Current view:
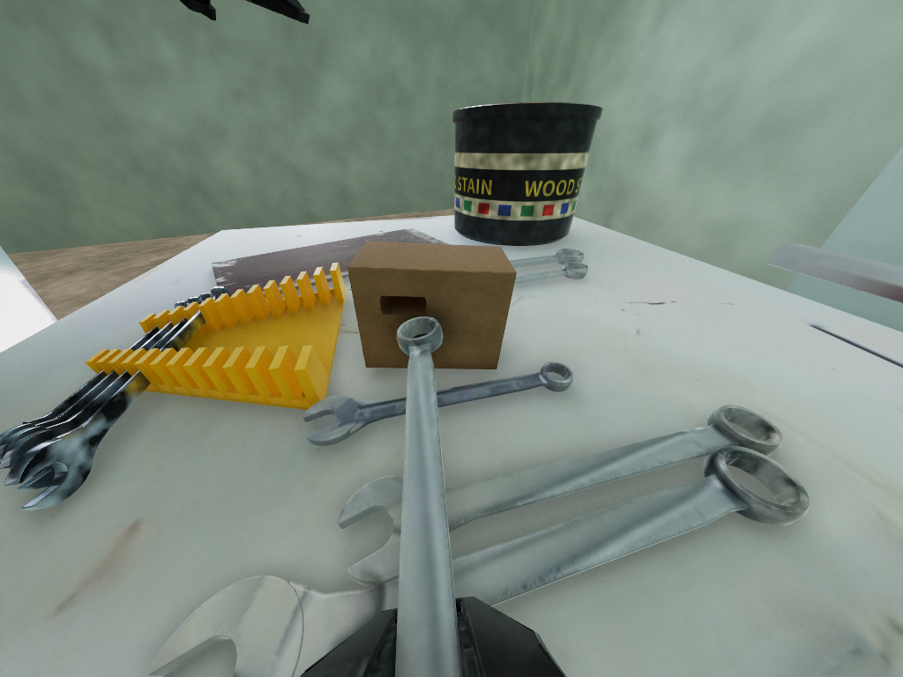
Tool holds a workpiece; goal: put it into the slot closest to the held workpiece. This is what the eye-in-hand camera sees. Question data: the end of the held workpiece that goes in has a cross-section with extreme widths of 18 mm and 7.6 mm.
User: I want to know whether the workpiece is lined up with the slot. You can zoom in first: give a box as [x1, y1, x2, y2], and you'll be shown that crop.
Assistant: [310, 240, 520, 450]
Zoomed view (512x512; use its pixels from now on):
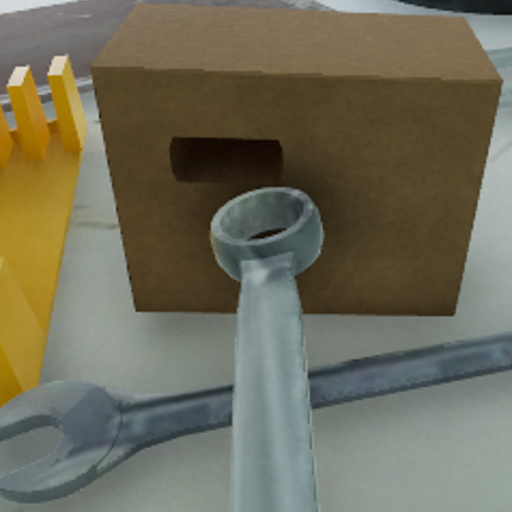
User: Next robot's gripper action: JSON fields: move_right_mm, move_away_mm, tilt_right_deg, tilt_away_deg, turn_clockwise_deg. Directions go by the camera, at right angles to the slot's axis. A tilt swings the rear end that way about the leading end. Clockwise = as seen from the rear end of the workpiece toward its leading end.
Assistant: {"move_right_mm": -7.9, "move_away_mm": -5.5, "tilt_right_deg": -4, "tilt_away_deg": 2, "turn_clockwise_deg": 12}
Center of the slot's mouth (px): x=227, y=161
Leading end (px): x=266, y=205
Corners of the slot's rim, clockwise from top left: x=167, y=136, x=283, y=139, x=283, y=184, x=173, y=181
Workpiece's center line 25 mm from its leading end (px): x=268, y=296
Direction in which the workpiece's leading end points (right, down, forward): [-0.11, -0.57, 0.82]
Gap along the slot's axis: 3.0 mm
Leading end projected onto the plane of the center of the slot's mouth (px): x=267, y=195
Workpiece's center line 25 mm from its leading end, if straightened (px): x=256, y=299
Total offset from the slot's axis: 9.7 mm
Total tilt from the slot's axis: 4 deg
